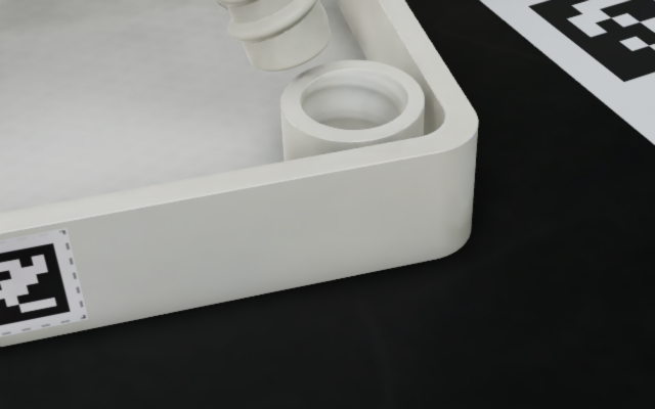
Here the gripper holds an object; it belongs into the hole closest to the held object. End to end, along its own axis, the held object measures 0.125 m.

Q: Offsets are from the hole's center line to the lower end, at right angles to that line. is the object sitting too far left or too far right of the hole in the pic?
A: too far left
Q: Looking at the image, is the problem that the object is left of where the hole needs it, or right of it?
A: It's left of it.
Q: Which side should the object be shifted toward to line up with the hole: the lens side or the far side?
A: the lens side
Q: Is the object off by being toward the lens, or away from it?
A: Away from the lens, 14 mm.
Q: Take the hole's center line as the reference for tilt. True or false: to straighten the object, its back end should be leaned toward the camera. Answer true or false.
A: true
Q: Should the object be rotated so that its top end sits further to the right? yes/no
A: yes
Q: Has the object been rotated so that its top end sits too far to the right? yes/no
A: no
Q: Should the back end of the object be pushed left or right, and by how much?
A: Right, 16°
